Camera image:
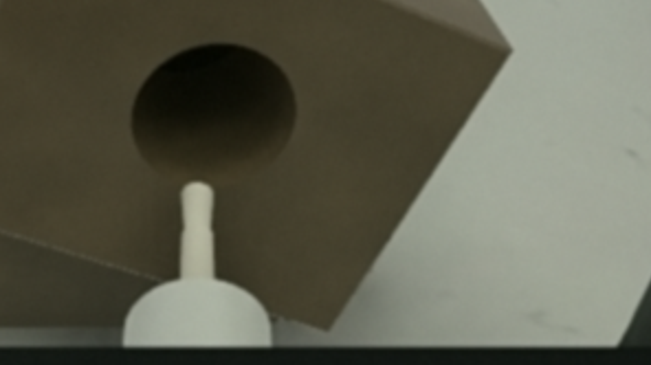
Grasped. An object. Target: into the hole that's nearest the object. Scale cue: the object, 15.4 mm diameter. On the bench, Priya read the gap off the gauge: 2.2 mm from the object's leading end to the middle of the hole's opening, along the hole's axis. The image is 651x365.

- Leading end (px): (197, 189)
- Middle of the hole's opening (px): (214, 117)
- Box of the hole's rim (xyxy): [130, 43, 296, 187]
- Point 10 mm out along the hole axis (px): (227, 163)
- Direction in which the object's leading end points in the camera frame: [-0.03, -0.62, 0.78]
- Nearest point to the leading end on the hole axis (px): (217, 127)
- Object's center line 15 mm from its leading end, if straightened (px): (215, 264)
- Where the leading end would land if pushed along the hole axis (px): (194, 179)
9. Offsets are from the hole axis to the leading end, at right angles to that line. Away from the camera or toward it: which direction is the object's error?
Away from the camera.
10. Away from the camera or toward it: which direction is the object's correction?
Toward the camera.
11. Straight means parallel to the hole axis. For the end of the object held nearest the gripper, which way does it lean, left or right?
left
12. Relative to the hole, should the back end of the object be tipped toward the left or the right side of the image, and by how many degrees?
Toward the right side, 8 degrees
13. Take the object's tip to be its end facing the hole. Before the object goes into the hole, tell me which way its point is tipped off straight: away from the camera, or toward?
Toward
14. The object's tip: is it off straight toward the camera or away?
Toward, by 2°.
